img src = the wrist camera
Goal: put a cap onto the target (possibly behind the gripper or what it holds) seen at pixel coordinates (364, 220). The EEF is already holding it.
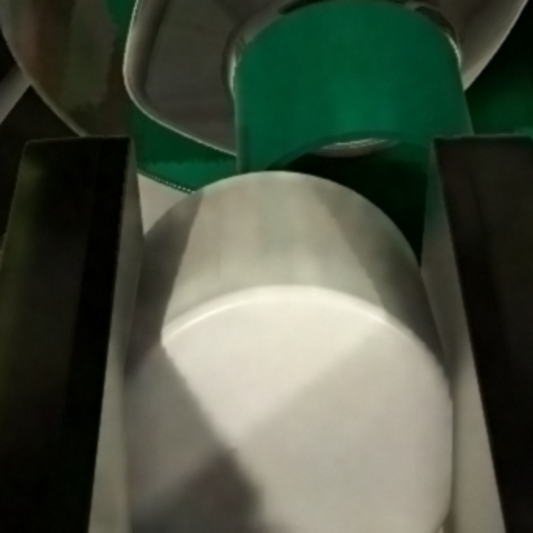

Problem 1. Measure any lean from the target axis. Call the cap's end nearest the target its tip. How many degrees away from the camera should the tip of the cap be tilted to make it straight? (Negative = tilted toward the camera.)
-24°
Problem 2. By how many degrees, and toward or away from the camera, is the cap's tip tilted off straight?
24 degrees, away from the camera.
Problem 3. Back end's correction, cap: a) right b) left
b
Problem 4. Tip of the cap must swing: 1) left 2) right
2
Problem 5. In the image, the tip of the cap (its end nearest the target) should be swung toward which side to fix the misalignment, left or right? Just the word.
right
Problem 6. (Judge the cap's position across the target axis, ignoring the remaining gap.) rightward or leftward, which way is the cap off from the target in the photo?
leftward
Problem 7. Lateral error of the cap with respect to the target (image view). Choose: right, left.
Left
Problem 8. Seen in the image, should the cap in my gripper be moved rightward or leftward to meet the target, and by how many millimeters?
Rightward, 7.7 mm
